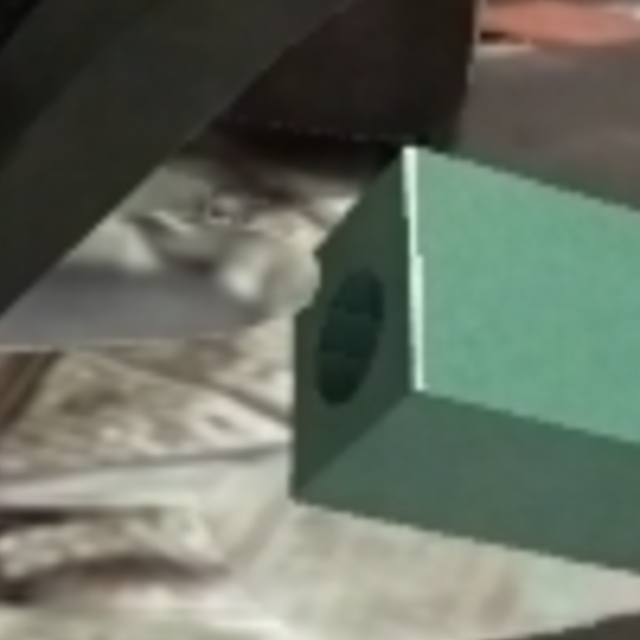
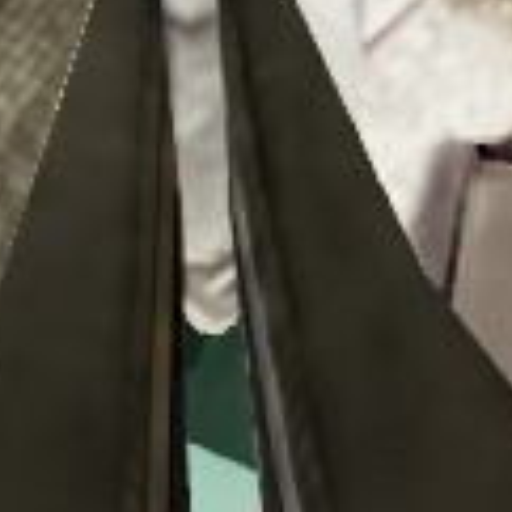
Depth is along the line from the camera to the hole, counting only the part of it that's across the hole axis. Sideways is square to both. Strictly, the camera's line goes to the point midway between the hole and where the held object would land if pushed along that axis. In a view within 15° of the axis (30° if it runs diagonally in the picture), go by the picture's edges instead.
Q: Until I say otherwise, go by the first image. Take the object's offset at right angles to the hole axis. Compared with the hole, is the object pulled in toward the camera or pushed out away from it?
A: Pushed out
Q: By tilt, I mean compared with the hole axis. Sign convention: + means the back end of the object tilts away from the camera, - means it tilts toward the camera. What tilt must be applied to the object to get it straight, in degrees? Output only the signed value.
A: +6
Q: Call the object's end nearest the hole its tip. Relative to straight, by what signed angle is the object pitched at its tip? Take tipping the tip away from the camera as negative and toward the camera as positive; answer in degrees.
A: -6°
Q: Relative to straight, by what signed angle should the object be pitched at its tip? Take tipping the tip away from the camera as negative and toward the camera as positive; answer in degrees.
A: +6°
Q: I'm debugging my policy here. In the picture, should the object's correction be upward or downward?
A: Downward
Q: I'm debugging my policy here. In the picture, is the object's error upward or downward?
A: Upward
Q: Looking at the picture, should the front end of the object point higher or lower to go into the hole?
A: lower
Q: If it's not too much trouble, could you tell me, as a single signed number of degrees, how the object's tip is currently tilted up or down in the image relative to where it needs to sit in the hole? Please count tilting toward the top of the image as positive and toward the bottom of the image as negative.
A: +13°
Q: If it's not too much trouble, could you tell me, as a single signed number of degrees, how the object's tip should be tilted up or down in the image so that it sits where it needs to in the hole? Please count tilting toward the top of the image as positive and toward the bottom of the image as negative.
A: -13°
